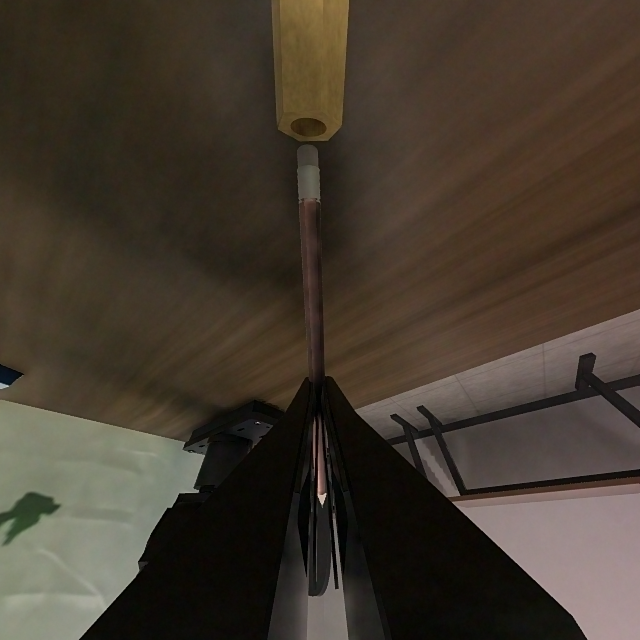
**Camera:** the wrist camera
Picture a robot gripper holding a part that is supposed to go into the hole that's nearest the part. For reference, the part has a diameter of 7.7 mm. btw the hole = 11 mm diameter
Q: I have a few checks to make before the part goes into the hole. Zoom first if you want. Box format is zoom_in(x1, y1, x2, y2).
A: zoom_in(210, 120, 370, 280)
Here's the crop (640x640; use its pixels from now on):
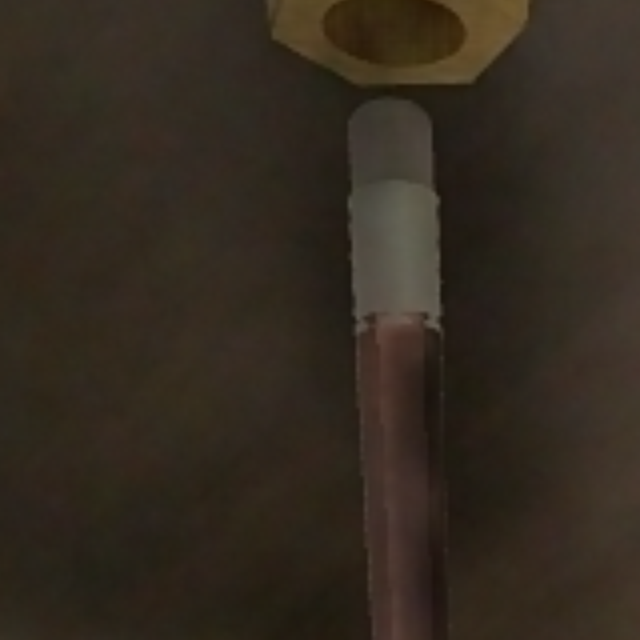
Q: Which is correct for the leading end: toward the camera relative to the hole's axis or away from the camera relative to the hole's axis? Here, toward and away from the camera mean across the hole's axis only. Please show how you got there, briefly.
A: Leading end at (389, 114), hole at (394, 32)
Gap along the axis ≈ 4.0 mm
Pushed straight in, it lands at (389, 51)
Its miss has a component of 19.6 px away from the camera
Scale that way ≈ 6.46 px/mm
Offset = 19.6 / 6.46 = 3.0 mm
Answer: Away
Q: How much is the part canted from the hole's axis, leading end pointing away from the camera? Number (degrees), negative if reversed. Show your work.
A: If it were straight, the part would be seen about 72° from end-on
It's seen about 66° from end-on
Its rear end leans 72 - 66 = 6° toward the camera, so its leading end points away from the camera
Answer: +6
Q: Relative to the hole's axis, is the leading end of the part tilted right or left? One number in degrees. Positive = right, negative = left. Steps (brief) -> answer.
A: Leading end at (389, 114)
30 mm back along its center line: (405, 504)
If it were straight, that would be at (388, 504)
The difference has a component of 17.5 px right
At about 10.41 px/mm, that's 17.5 / 10.41 = 1.7 mm
Its rear end leans asin(1.7 / 30) = 3° that way, so its leading end points left
Answer: -3
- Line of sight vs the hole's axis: 68°
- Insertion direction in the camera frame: [0.03, -0.92, -0.40]
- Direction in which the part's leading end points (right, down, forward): [-0.03, -0.95, -0.31]
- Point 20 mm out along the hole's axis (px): (392, 334)
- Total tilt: 6°
